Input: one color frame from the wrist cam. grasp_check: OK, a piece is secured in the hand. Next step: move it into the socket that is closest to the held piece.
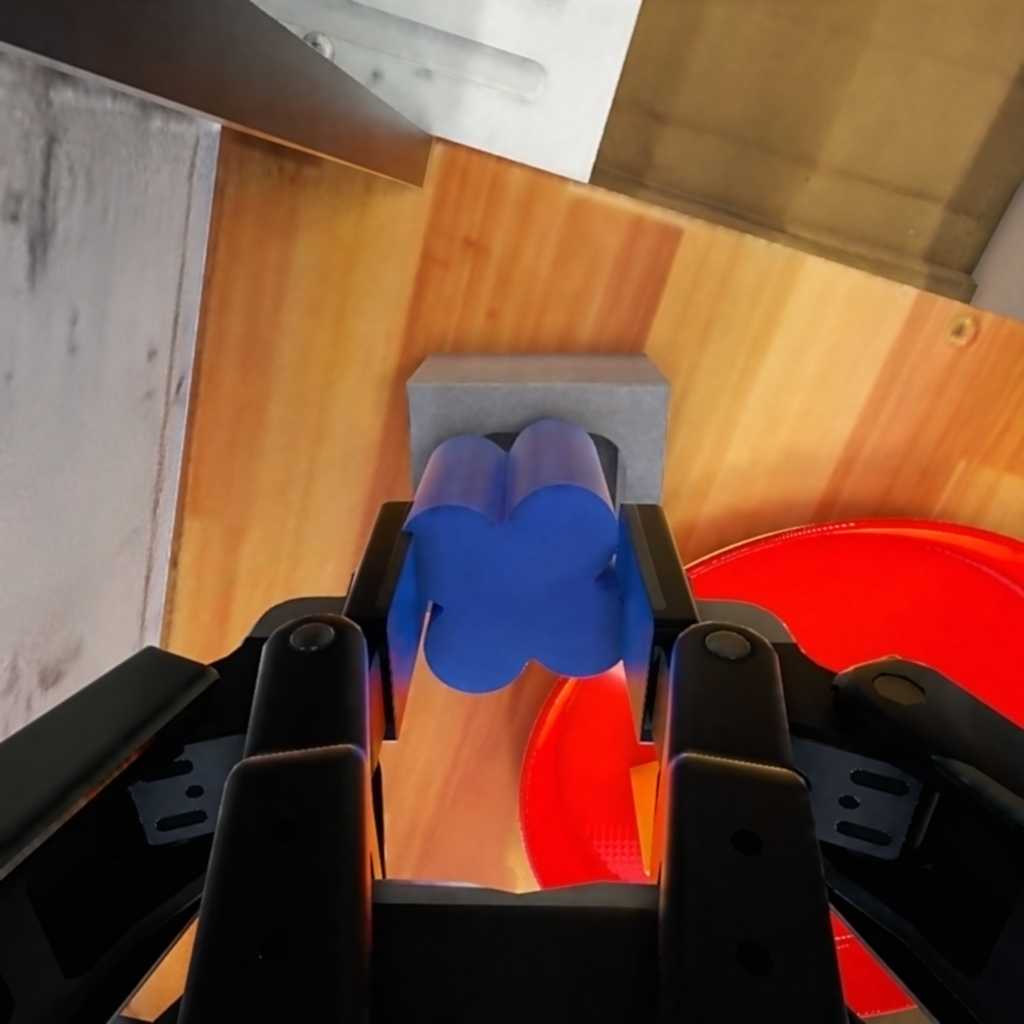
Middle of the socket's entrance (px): (541,512)
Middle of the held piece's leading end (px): (519,506)
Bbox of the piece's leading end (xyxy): [417, 410, 615, 593]
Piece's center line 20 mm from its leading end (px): (518,546)
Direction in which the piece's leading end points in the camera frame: [0.02, -0.38, 0.92]
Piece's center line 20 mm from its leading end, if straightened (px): (517,545)
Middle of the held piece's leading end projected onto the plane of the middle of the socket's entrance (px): (520,499)
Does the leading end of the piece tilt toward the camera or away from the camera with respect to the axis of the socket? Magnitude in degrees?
0.5 deg toward
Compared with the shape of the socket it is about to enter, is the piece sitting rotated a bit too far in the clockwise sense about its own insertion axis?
No
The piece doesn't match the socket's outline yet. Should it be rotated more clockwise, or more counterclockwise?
It should be rotated more clockwise.
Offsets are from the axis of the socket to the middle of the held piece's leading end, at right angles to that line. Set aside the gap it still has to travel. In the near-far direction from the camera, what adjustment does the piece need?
Move it farther from the camera.
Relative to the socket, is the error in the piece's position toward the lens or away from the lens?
Toward the lens
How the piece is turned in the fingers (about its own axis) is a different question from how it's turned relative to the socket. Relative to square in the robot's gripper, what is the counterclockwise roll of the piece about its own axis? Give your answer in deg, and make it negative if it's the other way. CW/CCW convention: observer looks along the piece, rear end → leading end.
11.2
